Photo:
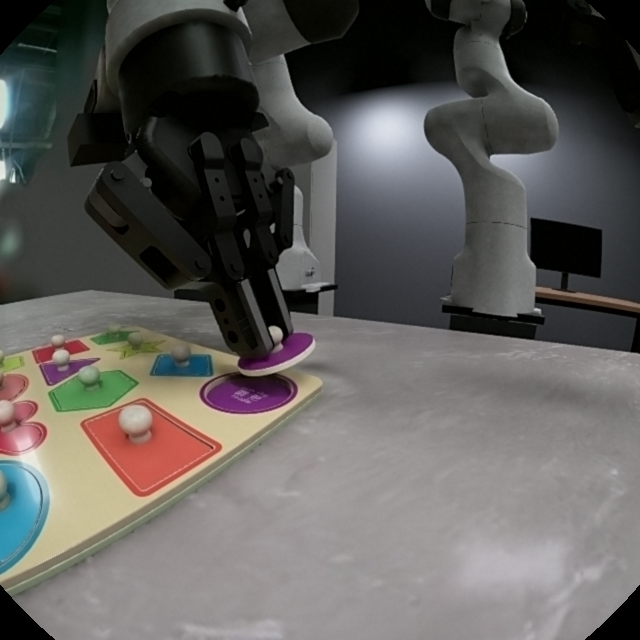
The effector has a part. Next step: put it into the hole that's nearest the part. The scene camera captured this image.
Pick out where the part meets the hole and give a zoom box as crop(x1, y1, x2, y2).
crop(150, 220, 400, 470)
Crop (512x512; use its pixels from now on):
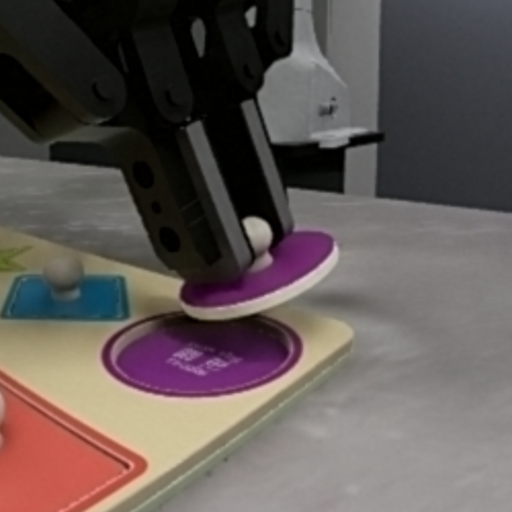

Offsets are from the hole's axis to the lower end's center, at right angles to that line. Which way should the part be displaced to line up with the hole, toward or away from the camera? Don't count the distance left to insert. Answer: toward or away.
toward

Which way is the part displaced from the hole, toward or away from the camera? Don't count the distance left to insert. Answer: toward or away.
away
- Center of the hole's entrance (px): (201, 346)
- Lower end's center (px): (259, 276)
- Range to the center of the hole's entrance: 14.4 cm
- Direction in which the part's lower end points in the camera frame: [0.28, 0.92, 0.28]
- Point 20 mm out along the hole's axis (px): (196, 268)
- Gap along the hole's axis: 13.0 mm
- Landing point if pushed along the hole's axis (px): (261, 323)
